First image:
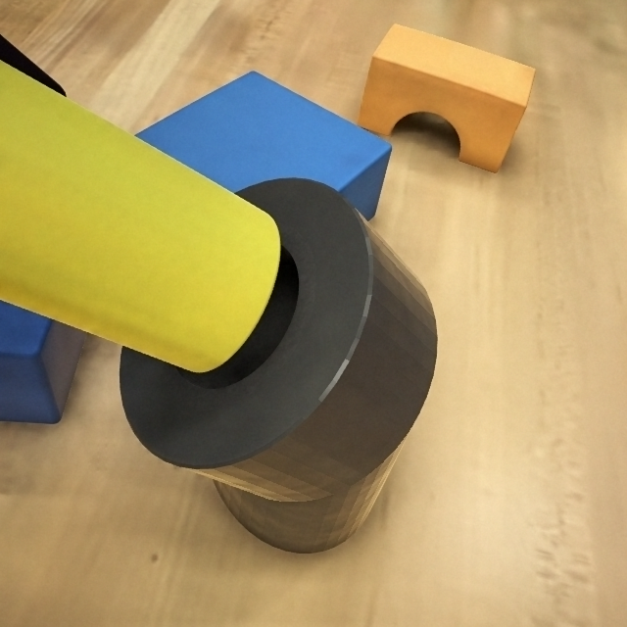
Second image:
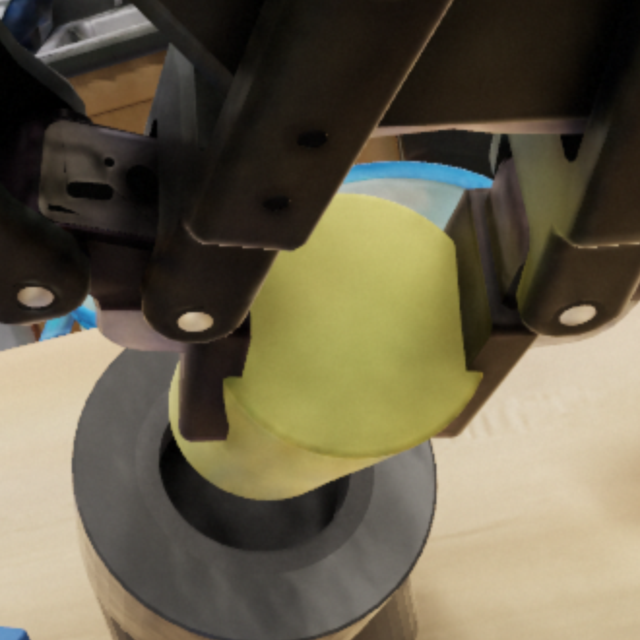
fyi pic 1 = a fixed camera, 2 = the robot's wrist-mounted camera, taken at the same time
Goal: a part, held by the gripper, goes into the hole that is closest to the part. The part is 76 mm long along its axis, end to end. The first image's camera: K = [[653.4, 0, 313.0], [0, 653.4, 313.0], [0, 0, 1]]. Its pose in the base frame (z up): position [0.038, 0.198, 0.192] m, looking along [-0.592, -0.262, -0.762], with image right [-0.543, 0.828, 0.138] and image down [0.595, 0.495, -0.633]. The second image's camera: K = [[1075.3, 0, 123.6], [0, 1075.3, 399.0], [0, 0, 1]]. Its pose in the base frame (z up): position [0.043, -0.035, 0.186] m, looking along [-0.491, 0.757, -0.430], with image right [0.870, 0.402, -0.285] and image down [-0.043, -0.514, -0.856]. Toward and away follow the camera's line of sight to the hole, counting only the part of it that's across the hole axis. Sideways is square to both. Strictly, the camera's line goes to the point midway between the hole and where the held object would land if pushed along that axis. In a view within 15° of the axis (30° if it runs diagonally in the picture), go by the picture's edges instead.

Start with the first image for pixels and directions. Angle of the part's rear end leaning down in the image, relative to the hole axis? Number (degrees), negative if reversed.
8
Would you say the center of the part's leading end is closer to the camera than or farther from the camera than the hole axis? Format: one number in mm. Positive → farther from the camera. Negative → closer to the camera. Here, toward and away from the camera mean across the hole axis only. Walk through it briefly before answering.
The first image: leading end at (227, 291), hole at (231, 310)
The second image: leading end at (263, 408), hole at (254, 462)
Let g be the gap along the axis, d the offset away from the first image's camera, and s the offset downward in the first image
s ≈ -3.2 mm
In the first image it looks 3.1 mm out along the axis: 0.75 g + 0.66 d + 0.01 s = 3.1
In the second image it looks 11.0 mm out along the axis: 0.39 g - 0.9 d - 0.17 s = 11.0
Solving: g = 10.4 mm, d = -7.1 mm
Answer: -7.1
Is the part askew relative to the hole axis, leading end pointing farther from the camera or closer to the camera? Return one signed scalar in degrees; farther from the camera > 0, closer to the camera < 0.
-12
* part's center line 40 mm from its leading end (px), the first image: (56, 208)
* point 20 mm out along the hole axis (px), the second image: (267, 424)
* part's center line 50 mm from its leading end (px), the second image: (312, 355)
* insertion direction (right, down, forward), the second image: [-0.01, 0.42, 0.91]
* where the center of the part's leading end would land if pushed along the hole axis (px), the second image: (256, 429)
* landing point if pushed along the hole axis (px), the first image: (255, 310)
